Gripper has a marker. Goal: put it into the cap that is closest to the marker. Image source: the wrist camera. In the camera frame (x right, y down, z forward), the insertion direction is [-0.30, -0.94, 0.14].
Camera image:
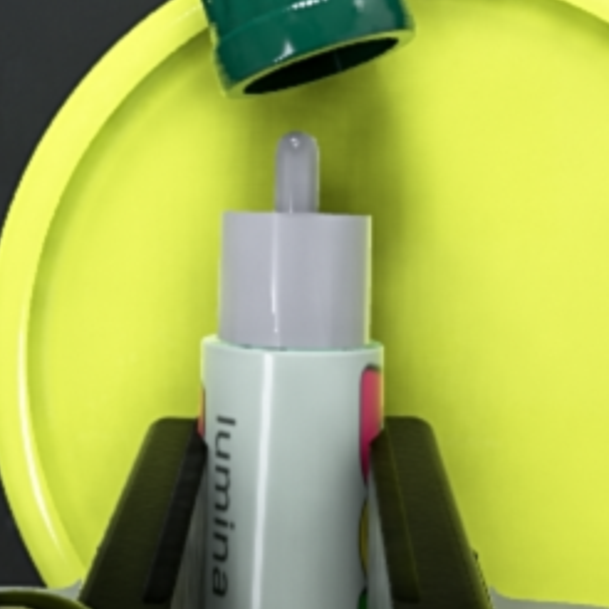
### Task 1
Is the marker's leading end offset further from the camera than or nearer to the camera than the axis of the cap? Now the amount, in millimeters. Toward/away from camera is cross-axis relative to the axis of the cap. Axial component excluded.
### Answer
0.3 mm further
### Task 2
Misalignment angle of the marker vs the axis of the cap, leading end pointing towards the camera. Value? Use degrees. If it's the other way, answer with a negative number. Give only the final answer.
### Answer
0
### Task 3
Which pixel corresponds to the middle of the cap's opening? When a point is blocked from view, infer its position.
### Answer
(320, 66)
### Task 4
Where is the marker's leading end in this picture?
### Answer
(297, 130)
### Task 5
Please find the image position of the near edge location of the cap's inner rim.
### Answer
(317, 53)
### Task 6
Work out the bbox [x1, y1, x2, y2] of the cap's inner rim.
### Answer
[243, 37, 399, 94]
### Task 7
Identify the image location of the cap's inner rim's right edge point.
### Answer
(399, 40)
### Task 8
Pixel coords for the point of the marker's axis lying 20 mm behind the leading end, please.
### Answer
(293, 354)
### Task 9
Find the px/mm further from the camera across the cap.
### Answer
1.7
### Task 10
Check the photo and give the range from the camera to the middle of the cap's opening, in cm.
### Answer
9.6 cm
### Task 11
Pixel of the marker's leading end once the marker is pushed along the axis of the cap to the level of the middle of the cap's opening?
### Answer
(281, 80)
